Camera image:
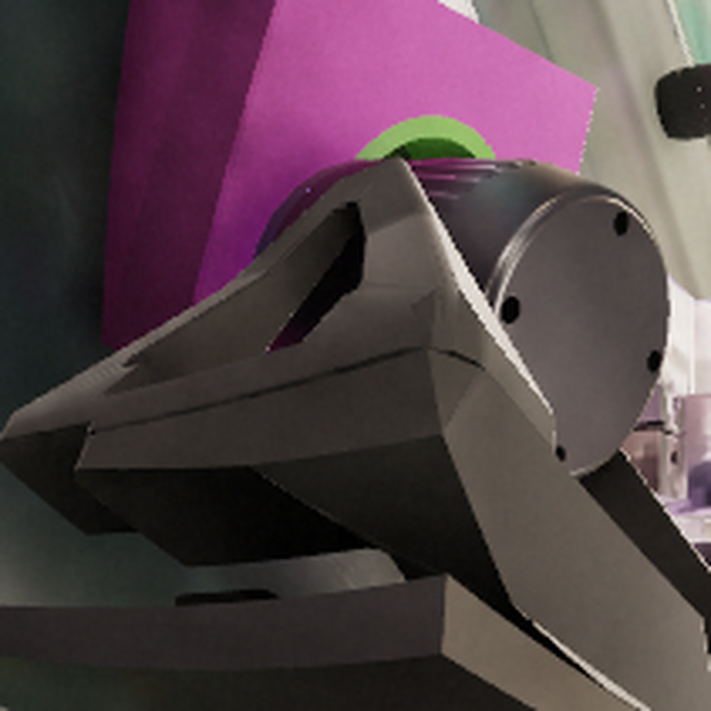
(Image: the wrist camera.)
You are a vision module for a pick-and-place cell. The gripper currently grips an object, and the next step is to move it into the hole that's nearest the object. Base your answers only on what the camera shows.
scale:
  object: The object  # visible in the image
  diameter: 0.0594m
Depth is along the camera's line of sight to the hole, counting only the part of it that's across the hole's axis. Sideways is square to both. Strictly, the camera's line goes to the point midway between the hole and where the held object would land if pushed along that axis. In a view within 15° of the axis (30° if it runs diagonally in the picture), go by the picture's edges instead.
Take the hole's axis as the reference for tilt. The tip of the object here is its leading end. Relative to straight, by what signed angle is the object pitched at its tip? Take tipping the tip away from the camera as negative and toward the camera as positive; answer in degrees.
-8°
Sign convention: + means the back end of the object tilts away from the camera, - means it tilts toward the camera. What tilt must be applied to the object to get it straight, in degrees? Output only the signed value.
+8
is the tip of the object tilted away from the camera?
yes
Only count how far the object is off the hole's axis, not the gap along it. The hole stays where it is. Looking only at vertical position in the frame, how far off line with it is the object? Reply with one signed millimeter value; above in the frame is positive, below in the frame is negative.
-12.6 mm
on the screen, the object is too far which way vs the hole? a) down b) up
a
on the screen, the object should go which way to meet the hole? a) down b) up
b
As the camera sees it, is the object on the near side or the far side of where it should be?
the near side
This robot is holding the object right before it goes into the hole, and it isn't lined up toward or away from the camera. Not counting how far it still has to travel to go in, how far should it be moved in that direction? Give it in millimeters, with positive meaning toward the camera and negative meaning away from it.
-26.3 mm
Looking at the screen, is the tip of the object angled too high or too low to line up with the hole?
Too low
